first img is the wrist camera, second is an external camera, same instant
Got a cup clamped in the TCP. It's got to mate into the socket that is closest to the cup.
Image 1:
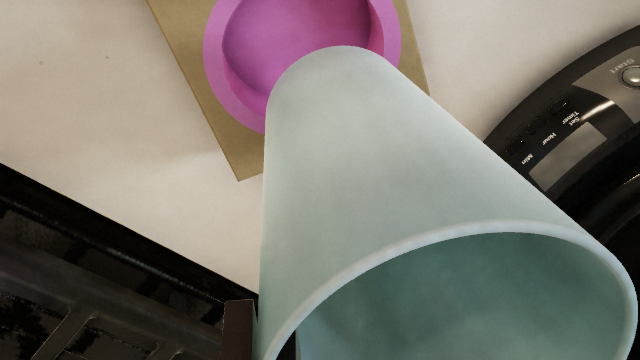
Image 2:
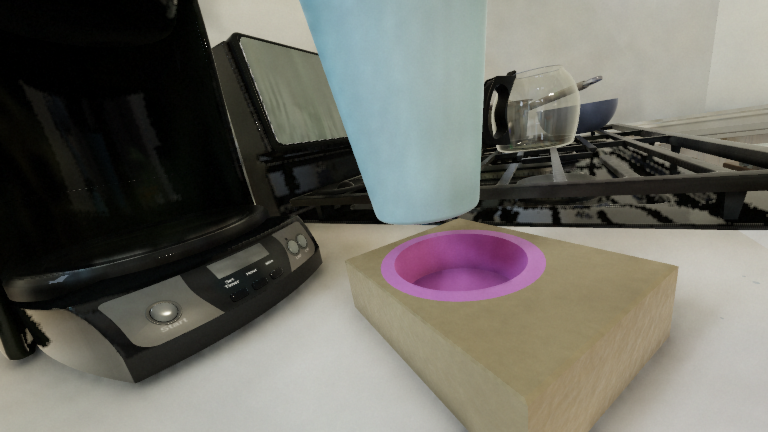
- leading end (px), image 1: [335, 110]
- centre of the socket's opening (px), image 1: [304, 53]
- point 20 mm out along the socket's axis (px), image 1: [311, 74]
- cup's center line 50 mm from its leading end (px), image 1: [367, 182]
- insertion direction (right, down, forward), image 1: [-0.16, -0.56, 0.82]
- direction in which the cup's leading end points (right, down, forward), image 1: [-0.18, -0.56, 0.81]
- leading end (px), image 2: [426, 209]
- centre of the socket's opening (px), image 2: [456, 256]
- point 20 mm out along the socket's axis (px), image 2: [453, 220]
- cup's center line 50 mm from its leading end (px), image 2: [411, 114]
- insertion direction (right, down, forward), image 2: [0.16, 0.95, 0.26]
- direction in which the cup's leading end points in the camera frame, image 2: [0.19, 0.95, 0.26]
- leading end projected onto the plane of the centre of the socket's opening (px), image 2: [431, 251]
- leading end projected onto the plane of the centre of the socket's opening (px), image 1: [325, 82]
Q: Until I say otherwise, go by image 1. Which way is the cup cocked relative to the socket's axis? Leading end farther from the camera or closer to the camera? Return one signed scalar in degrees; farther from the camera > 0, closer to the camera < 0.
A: -1
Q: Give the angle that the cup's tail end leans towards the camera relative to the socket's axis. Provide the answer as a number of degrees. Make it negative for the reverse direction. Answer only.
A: -1
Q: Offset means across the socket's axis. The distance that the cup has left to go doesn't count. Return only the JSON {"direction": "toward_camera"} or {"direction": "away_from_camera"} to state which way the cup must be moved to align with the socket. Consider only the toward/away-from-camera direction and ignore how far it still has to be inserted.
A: {"direction": "toward_camera"}
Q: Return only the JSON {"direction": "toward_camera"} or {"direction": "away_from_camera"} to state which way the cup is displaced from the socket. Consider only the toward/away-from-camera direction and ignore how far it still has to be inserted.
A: {"direction": "away_from_camera"}
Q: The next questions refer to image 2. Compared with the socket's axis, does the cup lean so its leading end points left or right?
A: right
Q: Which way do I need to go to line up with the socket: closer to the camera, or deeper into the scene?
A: Closer to the camera.
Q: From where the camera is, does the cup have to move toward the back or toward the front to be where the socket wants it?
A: front
